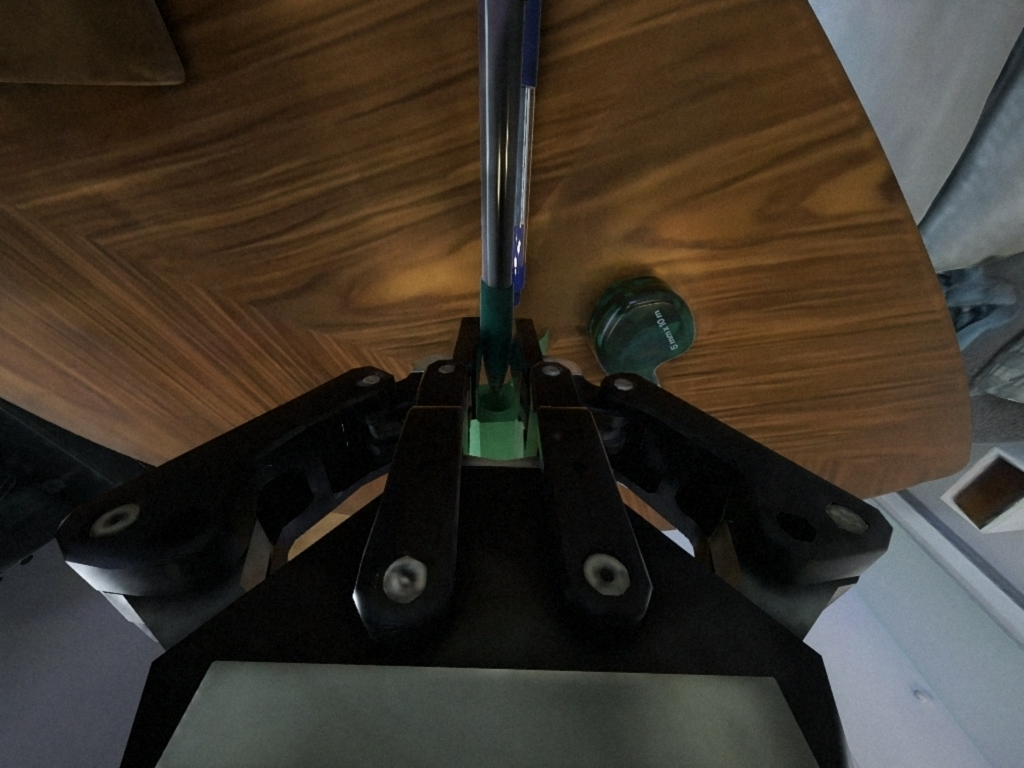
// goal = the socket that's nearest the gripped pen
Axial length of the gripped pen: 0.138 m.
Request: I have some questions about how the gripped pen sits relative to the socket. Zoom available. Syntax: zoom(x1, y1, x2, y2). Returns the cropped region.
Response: zoom(440, 310, 570, 440)
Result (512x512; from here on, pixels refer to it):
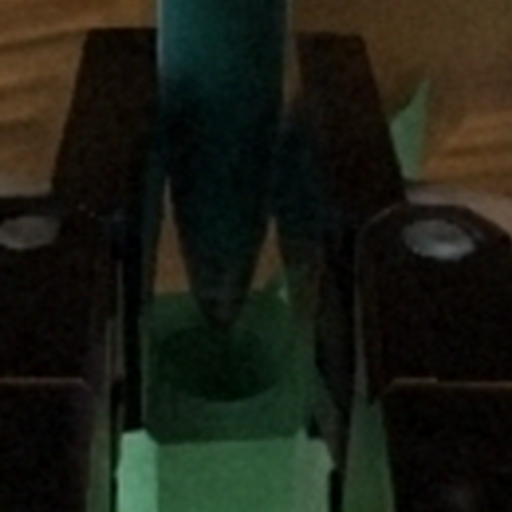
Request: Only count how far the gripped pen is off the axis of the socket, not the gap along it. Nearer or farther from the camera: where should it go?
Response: nearer
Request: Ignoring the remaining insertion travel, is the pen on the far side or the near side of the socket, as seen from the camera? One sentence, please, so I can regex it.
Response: It is on the far side.
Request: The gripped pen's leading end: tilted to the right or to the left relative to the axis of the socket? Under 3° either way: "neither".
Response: neither
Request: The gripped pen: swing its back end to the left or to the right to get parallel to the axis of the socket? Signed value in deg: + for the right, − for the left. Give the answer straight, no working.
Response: -1
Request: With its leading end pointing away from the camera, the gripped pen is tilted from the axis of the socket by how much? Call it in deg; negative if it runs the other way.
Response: 7
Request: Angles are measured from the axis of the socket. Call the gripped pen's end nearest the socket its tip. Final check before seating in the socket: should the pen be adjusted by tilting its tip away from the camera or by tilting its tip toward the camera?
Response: It should be adjusted by tilting its tip 7° toward the camera.
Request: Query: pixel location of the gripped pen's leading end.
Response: (218, 322)
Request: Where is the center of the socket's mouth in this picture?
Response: (217, 361)
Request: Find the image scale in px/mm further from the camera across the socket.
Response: 6.4
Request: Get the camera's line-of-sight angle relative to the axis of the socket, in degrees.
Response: 48°
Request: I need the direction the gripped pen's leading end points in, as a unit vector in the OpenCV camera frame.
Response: [-0.05, 0.69, 0.72]
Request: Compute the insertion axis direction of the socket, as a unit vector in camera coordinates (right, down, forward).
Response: [-0.03, 0.77, 0.63]
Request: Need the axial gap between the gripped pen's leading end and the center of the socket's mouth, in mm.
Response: 1.4 mm
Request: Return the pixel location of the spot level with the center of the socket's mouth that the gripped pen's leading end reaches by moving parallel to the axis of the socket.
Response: (218, 332)
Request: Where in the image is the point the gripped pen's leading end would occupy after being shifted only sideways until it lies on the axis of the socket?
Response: (217, 351)
